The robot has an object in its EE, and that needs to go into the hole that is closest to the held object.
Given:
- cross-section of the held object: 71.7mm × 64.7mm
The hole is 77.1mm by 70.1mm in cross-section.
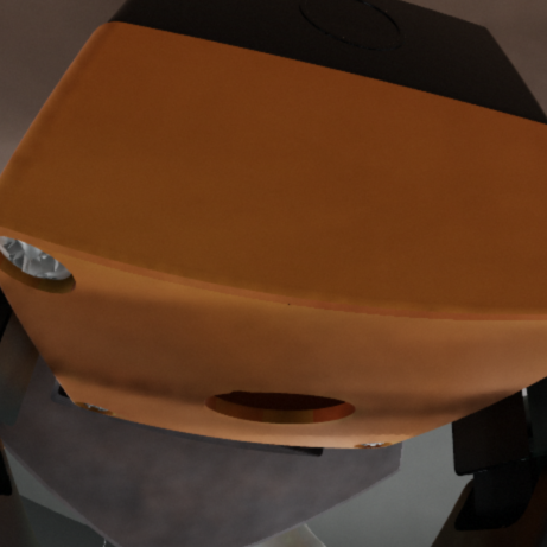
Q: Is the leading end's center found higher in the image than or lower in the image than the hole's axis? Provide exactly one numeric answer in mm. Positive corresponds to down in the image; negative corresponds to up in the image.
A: 1.9
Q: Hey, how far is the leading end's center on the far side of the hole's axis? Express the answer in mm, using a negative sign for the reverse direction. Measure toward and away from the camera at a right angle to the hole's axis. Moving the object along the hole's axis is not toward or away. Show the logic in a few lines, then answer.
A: Leading end at [248, 318], hole at [219, 322]
Gap along the axis ≈ 16.1 mm
Pushed straight in, it lands at [229, 325]
Its miss has a component of 7.9 px away from the camera
Scale that way ≈ 3.36 px/mm
Offset = 7.9 / 3.36 = 2.4 mm
So: 2.4
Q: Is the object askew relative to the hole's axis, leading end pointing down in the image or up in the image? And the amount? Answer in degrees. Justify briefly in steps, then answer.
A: Leading end at [248, 318]
50 mm back along its center line: [309, 200]
If it were straight, that would be at [355, 272]
The difference has a component of 85.8 px up in the image
At about 6.13 px/mm, that's 85.8 / 6.13 = 14.0 mm
Its rear end leans asin(14.0 / 50) = 16° that way, so its leading end points down in the image
So: down, 16°
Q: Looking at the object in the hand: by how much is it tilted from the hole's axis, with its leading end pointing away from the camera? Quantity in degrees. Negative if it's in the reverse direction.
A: 1
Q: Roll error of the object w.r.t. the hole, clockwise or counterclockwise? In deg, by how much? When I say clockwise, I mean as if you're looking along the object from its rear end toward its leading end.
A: counterclockwise, 1°
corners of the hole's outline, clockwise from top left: [125, 173], [349, 245], [322, 456], [48, 400]
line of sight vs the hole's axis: 17°
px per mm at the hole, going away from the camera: 3.4
